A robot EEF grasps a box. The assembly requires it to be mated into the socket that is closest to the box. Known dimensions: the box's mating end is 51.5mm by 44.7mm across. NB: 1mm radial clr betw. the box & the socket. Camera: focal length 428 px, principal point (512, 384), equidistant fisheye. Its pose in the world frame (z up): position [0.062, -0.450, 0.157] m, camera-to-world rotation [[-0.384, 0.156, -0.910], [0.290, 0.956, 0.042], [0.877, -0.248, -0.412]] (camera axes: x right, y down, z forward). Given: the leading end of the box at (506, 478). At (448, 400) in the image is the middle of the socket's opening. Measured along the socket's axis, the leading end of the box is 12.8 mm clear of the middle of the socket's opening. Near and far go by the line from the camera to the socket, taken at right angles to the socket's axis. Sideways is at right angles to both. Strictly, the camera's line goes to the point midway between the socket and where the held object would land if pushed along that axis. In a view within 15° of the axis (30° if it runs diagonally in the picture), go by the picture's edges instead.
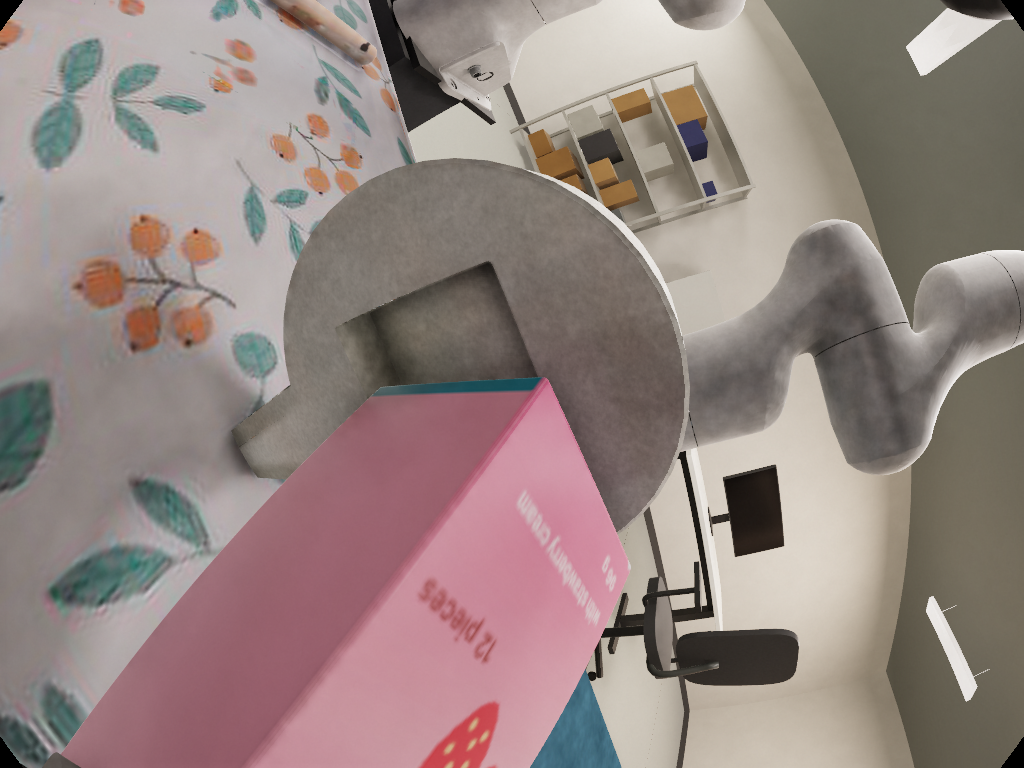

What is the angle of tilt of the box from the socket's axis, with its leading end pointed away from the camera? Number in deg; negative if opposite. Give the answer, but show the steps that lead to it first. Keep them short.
If it were straight, the box would be seen about 41° from end-on
It's seen about 60° from end-on
Its rear end leans 60 - 41 = 19° away from the camera, so its leading end points toward the camera
Final answer: -19
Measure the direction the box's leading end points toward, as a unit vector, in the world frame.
[-0.87, -0.40, 0.31]
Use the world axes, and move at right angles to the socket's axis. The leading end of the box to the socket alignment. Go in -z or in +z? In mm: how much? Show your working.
Move right ≈ -20.7 mm, along [-0.21, 0.80, 0.56]
Move away from the camera ≈ 2.1 mm, along [-0.14, 0.54, -0.83]
z: -20.7 × 0.56 + 2.1 × -0.83 = -13.3 mm
Final answer: -z, 13.3 mm
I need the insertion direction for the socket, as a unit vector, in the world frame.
[-0.97, -0.26, 0.00]
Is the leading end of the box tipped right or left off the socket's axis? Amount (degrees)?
Right, 2°
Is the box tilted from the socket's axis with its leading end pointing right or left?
Right
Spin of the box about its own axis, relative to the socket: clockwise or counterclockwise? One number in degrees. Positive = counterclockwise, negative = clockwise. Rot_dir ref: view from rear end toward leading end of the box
-2
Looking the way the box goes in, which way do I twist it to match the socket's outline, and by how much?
Counterclockwise, 2°
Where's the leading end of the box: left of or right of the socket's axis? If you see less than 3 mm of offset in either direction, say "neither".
Right
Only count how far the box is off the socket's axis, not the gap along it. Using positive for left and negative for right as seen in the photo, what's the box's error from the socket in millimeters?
-20.7 mm
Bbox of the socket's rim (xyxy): [334, 257, 577, 500]
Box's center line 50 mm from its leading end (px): (358, 681)
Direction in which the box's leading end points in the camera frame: [0.49, -0.59, 0.64]
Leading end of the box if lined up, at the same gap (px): (423, 426)
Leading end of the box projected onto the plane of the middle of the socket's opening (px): (523, 446)
